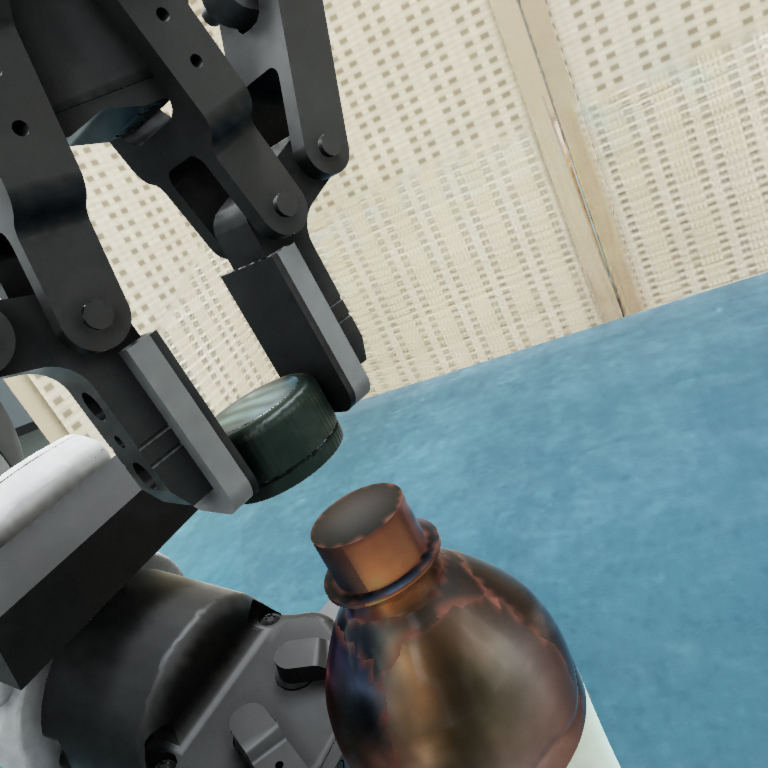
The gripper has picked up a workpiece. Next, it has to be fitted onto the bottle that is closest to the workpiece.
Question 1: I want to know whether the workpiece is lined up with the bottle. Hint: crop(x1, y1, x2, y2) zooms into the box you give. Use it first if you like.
crop(190, 350, 500, 660)
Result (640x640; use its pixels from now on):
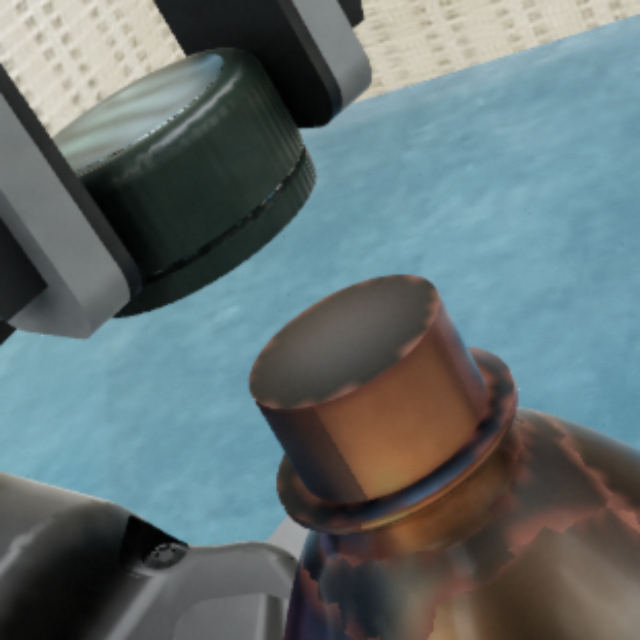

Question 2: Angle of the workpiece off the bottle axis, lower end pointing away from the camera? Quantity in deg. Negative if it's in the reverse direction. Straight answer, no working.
-1

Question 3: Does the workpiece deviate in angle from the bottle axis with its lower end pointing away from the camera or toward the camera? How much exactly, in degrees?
Toward, 1°

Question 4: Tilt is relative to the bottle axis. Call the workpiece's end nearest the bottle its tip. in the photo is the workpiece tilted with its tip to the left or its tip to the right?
right

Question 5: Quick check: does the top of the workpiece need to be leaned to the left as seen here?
No.

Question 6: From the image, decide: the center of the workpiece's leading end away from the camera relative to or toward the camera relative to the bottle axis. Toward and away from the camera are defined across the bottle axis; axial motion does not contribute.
Toward

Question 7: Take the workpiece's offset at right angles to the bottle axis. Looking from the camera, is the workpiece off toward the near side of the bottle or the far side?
Near side
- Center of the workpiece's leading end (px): [202, 235]
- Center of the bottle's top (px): [342, 338]
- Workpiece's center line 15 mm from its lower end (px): [130, 120]
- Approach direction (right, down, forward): [0.43, 0.85, 0.31]
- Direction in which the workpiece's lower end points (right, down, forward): [0.46, 0.83, 0.30]
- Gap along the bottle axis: 23.5 mm
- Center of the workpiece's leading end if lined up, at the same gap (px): [252, 175]
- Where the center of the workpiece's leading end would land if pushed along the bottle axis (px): [300, 405]
